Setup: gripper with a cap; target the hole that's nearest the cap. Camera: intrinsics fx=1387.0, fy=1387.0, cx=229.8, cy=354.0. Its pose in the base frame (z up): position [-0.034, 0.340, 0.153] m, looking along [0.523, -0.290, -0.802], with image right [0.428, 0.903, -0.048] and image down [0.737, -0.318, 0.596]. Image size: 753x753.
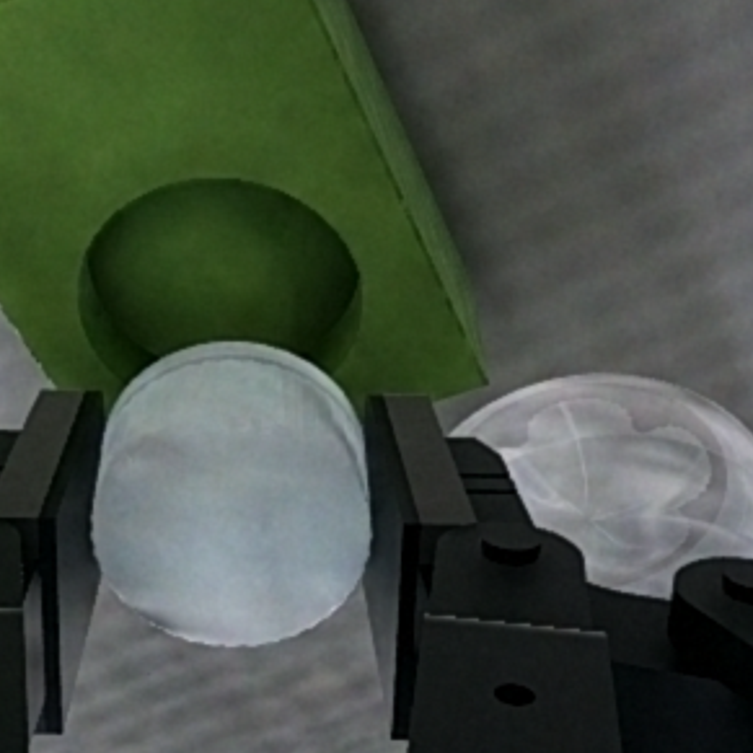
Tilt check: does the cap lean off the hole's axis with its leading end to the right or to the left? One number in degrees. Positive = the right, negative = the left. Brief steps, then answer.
Leading end at (233, 458)
10 mm back along its center line: (230, 508)
If it were straight, that would be at (229, 518)
The difference has a component of 0.5 px to the right
At about 9.12 px/mm, that's 0.5 / 9.12 = 0.1 mm
Its rear end leans asin(0.1 / 10) = 1° that way, so its leading end points to the left
Answer: -1
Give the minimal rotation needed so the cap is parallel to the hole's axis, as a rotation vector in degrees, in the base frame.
[4, 7, 0]
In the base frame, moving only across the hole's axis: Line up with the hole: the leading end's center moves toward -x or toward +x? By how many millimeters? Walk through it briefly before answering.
Move to the right ≈ -3.2 mm, along [0.49, 0.87, 0.00]
Move away from the viewer ≈ -6.8 mm, along [0.87, -0.49, 0.00]
x: -3.2 × 0.49 + -6.8 × 0.87 = -7.5 mm
Answer: -x, 7.5 mm
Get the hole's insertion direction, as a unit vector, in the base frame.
[0.00, 0.00, -1.00]
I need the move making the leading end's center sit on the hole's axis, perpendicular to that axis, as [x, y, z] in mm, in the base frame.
[-7.5, 0.5, 0.0]
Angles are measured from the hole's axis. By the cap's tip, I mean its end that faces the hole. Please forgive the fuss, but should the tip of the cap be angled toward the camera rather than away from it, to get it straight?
Yes
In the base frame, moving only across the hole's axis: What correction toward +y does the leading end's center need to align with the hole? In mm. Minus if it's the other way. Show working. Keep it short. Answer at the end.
Move to the right ≈ -3.2 mm, along [0.49, 0.87, 0.00]
Move away from the viewer ≈ -6.8 mm, along [0.87, -0.49, 0.00]
y: -3.2 × 0.87 + -6.8 × -0.49 = 0.5 mm
Answer: 0.5
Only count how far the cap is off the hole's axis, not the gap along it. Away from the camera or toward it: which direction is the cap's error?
Away from the camera.
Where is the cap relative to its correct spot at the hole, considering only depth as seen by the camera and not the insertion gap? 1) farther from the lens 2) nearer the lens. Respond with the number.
1
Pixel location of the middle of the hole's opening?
(219, 305)
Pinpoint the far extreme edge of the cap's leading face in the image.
(224, 565)
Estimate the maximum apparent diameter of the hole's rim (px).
286 px
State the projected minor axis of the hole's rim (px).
238 px
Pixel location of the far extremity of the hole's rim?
(210, 417)
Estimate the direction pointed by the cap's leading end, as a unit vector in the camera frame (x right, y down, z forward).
[0.03, -0.48, 0.88]
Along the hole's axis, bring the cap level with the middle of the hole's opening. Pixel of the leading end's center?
(240, 350)
